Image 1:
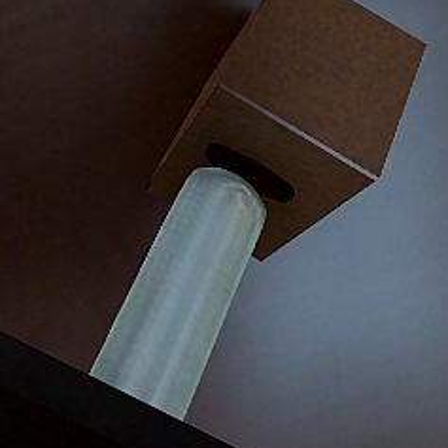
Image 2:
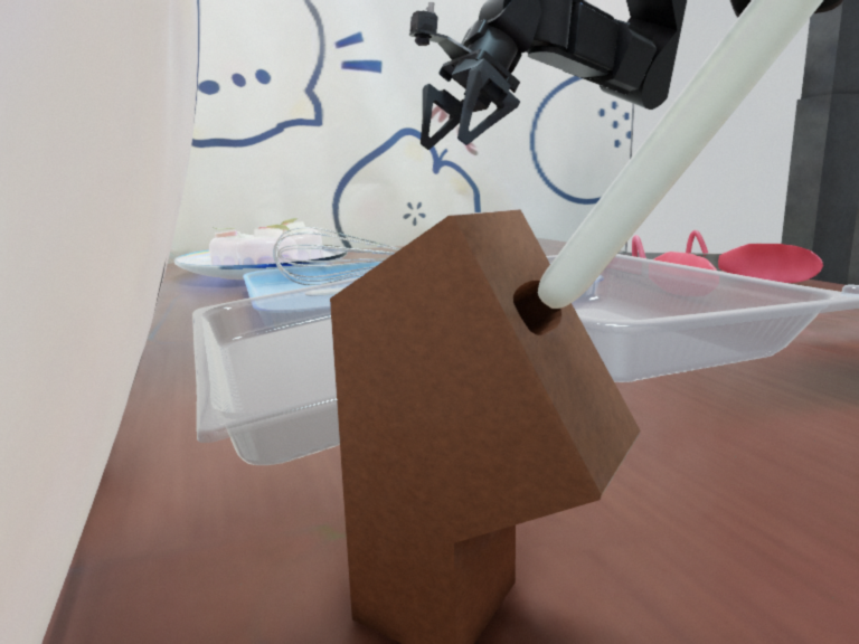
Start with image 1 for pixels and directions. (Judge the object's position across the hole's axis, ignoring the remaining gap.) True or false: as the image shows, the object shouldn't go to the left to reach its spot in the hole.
True
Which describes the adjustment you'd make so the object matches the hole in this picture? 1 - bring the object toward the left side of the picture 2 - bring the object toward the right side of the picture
2
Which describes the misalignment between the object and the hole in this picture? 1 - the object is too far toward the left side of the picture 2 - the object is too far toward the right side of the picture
1
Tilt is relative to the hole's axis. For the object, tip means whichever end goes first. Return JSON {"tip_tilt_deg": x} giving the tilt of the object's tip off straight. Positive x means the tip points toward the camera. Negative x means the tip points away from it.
{"tip_tilt_deg": -22.8}
